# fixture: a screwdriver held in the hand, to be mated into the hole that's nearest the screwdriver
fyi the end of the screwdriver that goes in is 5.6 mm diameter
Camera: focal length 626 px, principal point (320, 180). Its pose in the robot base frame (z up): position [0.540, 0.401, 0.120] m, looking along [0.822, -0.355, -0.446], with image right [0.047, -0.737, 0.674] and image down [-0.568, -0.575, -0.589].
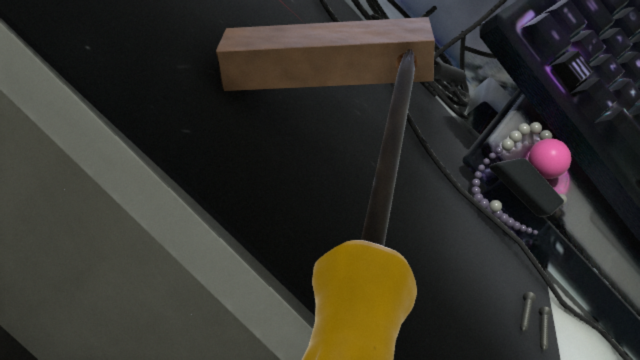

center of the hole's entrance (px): (406, 62)
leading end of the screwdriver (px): (410, 50)
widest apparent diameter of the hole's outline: 22 px
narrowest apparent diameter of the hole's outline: 20 px
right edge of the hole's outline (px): (417, 60)
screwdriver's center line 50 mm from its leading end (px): (395, 126)
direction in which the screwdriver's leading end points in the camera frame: [0.20, -0.64, 0.74]
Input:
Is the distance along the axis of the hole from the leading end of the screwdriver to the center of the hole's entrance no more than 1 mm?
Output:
yes
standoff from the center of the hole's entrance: 0.6 mm
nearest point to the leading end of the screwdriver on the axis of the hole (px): (406, 63)
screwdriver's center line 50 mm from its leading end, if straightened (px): (421, 113)
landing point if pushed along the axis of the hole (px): (410, 49)
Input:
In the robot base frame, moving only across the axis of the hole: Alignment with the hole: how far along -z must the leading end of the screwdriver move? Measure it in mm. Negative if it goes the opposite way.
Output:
4.5
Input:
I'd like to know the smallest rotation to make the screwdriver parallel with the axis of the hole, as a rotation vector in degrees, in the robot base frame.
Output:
[0, 11, 3]
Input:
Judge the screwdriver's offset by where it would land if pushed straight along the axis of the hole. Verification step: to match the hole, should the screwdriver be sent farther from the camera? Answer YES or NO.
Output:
YES
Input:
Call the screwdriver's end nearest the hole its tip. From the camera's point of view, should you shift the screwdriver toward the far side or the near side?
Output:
The far side
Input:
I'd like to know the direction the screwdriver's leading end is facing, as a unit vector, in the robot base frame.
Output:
[0.98, -0.05, 0.18]
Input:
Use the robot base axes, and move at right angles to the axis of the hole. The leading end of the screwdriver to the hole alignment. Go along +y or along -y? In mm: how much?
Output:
-y, 2.9 mm
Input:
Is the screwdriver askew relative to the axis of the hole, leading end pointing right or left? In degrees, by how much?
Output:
right, 10 deg
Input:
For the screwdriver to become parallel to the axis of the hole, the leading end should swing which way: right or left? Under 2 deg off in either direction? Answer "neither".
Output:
left
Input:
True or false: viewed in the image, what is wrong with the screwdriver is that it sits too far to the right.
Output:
True
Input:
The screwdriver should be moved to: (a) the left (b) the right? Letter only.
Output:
a
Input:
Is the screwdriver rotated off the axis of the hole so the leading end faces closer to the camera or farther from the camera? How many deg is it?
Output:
closer, 4 deg
